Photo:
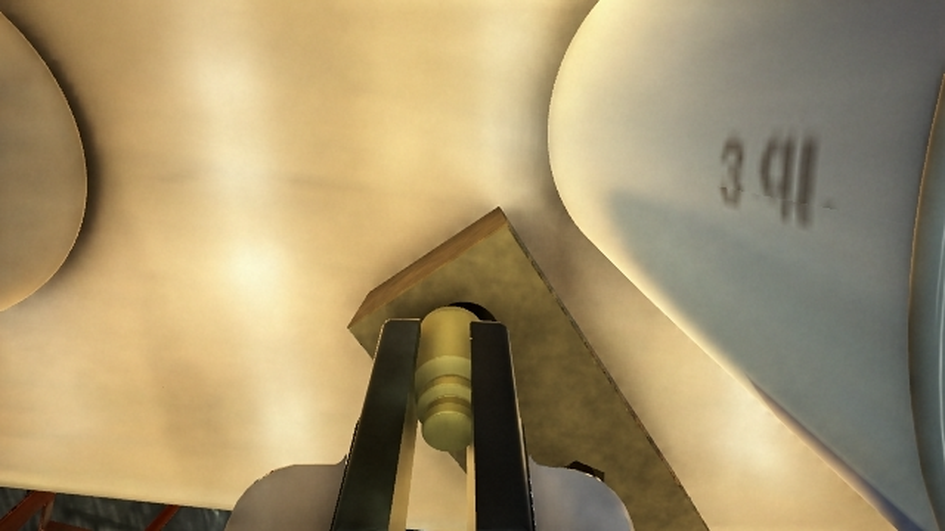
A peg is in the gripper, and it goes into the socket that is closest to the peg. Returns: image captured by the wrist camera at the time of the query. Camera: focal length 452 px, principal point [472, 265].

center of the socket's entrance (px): [464, 337]
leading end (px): [451, 333]
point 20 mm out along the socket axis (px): [463, 389]
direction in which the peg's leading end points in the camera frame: [-0.01, -0.45, 0.89]
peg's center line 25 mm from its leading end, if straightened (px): [446, 405]
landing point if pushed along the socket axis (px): [452, 326]

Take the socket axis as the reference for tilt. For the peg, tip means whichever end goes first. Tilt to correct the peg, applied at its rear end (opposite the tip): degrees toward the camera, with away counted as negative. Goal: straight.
10°

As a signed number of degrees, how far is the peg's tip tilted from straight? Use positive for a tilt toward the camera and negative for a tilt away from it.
+10°

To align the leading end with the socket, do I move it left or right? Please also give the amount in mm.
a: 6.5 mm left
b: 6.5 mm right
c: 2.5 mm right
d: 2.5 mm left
c

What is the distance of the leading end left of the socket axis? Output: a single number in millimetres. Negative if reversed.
2.5

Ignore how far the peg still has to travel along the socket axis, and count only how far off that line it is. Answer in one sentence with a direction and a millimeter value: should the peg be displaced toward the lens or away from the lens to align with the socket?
It should be displaced 2.2 mm away from the lens.

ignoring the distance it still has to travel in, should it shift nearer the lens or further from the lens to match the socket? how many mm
further from the lens, 2.2 mm
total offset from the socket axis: 3.4 mm
